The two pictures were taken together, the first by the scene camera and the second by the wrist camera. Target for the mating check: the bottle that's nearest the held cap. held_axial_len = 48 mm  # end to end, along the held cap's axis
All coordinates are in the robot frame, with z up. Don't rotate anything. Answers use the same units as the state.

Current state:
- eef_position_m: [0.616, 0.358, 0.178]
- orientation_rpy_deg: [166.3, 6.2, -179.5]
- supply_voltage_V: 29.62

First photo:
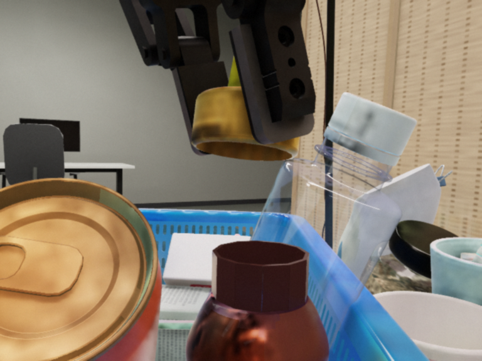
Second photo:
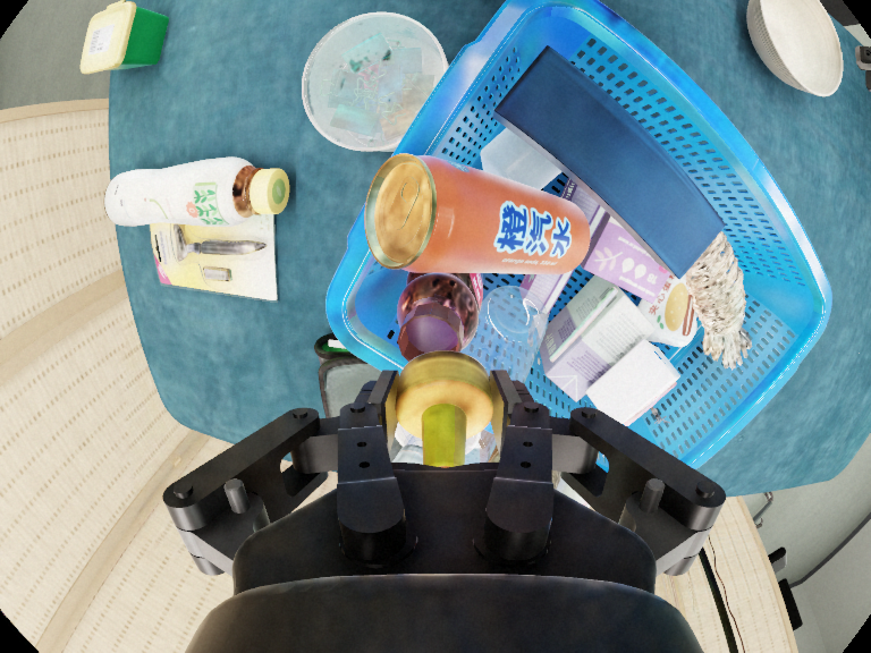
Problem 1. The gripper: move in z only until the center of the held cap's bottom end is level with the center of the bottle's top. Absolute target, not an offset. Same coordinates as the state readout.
[0.616, 0.358, 0.142]
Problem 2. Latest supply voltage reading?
29.62 V
